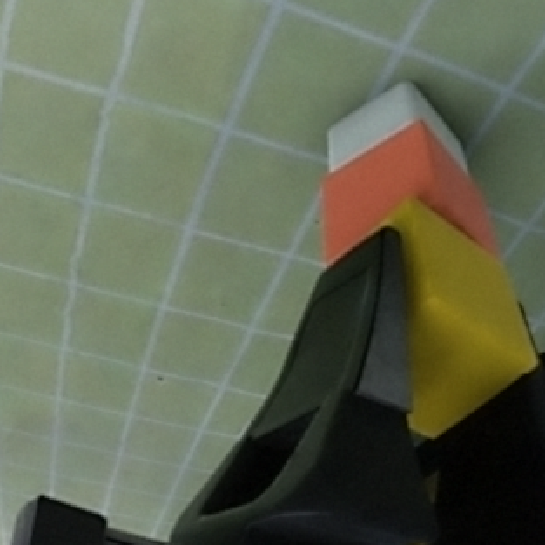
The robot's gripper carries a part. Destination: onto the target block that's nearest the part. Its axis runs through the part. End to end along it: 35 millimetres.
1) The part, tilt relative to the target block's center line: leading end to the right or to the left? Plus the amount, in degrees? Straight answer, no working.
1 deg left

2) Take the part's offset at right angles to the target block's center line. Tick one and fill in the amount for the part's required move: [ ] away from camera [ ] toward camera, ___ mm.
Away from camera, 3.8 mm

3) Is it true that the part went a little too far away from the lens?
No

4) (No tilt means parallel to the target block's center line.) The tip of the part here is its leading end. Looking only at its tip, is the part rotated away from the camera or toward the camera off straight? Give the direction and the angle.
Away from the camera, 6°

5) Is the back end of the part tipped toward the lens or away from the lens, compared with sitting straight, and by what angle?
Toward the lens, 6°

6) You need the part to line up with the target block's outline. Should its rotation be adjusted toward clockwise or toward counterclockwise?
It should be adjusted toward clockwise.

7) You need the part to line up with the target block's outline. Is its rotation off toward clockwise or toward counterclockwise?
It's off toward counterclockwise.

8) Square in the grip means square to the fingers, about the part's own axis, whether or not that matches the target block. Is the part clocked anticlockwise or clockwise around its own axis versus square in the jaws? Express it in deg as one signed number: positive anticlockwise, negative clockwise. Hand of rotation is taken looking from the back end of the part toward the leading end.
-5

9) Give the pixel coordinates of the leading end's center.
(412, 272)

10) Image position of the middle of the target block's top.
(418, 271)

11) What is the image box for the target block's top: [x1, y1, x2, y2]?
[322, 198, 507, 331]

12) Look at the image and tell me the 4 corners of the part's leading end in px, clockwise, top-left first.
(316, 280), (409, 193), (504, 263), (414, 337)

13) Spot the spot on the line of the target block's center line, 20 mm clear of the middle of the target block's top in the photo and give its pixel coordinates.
(428, 332)

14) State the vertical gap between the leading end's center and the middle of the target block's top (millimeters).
3.3

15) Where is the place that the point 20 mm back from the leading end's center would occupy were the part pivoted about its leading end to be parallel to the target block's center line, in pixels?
(422, 334)

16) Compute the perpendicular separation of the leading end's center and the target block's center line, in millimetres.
4.1

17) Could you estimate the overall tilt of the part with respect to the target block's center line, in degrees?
6
